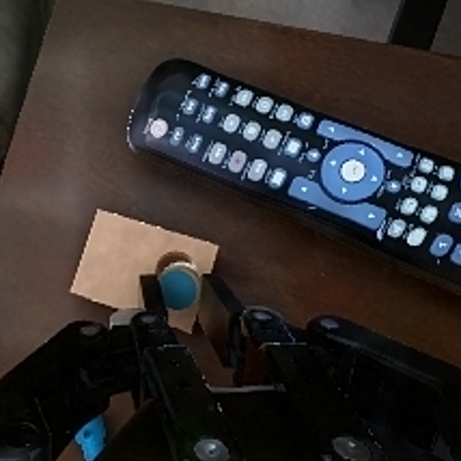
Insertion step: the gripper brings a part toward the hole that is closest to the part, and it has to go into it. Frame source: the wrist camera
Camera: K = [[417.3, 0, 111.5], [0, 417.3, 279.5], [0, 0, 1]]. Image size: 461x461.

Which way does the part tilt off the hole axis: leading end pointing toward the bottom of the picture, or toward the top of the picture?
Up
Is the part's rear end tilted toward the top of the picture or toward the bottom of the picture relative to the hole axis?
Down
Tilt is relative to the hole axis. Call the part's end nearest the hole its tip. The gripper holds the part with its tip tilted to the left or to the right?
The tip is tilted to the right.
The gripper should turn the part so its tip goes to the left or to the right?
So the tip goes to the left.
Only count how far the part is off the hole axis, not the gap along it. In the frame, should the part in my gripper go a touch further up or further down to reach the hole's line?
up
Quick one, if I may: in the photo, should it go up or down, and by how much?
Up, 5.7 mm
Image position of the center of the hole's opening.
[175, 271]
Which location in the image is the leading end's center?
[180, 282]
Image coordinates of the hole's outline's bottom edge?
[175, 292]
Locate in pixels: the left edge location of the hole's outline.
[154, 271]
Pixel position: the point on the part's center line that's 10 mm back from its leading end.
[179, 285]
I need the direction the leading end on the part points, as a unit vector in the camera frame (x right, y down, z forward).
[0.21, -0.12, 0.97]
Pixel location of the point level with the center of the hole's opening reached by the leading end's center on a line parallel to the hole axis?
[180, 283]
